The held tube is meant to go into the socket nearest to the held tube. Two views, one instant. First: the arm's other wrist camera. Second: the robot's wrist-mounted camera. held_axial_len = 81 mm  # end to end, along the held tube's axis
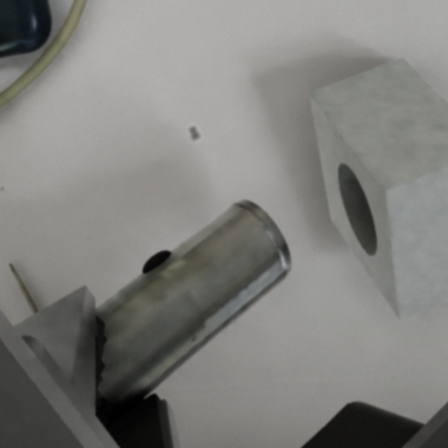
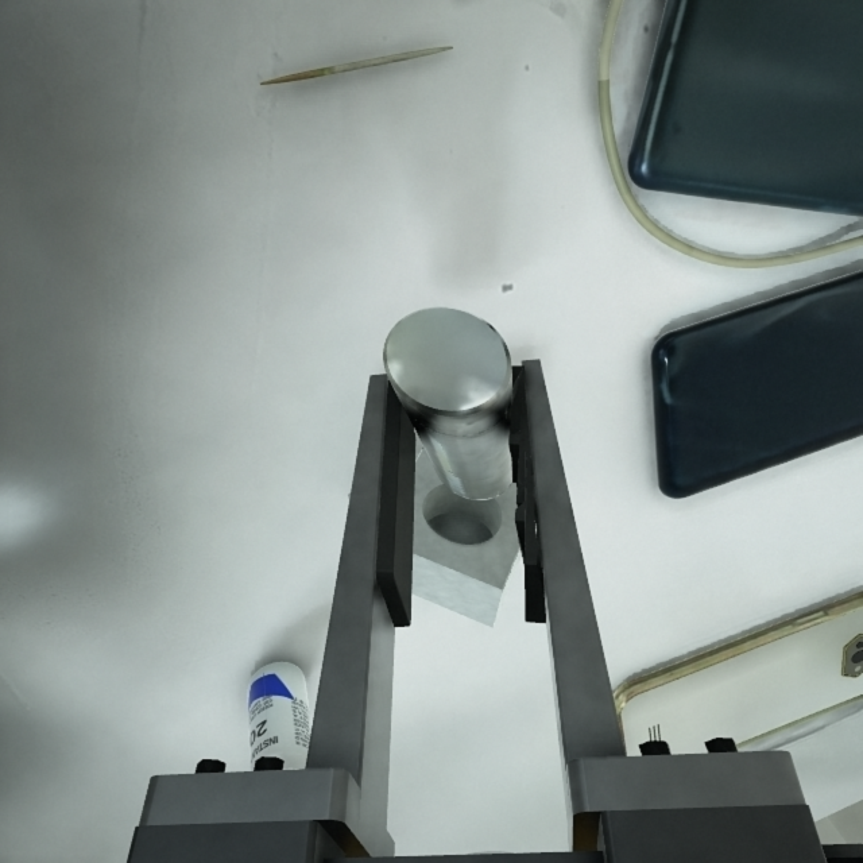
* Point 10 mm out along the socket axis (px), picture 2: x=464, y=494
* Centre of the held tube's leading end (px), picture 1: x=263, y=239
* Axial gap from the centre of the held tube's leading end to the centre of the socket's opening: 23.7 mm
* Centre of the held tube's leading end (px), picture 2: x=474, y=466
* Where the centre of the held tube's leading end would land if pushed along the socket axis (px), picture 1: x=354, y=204

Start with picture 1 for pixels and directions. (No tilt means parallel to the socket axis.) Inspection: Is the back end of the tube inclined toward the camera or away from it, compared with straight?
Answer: The back end is inclined 17.0° toward the camera.

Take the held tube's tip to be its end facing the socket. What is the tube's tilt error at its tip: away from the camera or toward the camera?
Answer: The tip is off by 17.0° away from the camera.
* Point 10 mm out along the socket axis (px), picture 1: x=319, y=225
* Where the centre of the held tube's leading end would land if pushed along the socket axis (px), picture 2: x=467, y=511
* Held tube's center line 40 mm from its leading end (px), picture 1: x=130, y=341
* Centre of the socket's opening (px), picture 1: x=357, y=210

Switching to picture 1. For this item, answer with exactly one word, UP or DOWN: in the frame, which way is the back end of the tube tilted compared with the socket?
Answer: DOWN

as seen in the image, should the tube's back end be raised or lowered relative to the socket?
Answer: it should be raised.
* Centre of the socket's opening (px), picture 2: x=462, y=512
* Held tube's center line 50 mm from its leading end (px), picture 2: x=464, y=406

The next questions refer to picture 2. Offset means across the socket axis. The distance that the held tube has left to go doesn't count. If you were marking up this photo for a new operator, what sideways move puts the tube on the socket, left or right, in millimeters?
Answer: Left, 1.5 mm
